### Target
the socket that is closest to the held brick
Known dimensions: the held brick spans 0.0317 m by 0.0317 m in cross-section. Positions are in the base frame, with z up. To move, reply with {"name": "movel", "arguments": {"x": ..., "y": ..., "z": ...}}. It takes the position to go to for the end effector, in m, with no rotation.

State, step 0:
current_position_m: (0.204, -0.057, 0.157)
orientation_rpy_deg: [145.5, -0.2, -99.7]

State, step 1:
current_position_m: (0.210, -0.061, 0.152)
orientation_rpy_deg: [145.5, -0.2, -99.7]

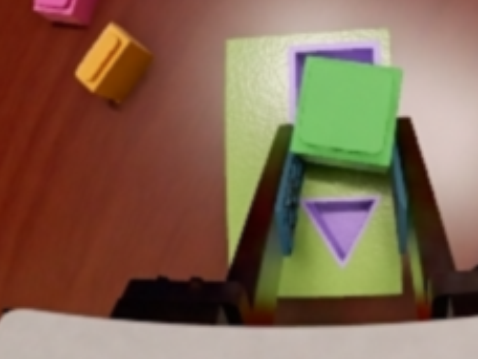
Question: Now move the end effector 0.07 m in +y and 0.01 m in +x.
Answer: {"name": "movel", "arguments": {"x": 0.220, "y": 0.009, "z": 0.152}}
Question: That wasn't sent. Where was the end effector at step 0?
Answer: (0.204, -0.057, 0.157)
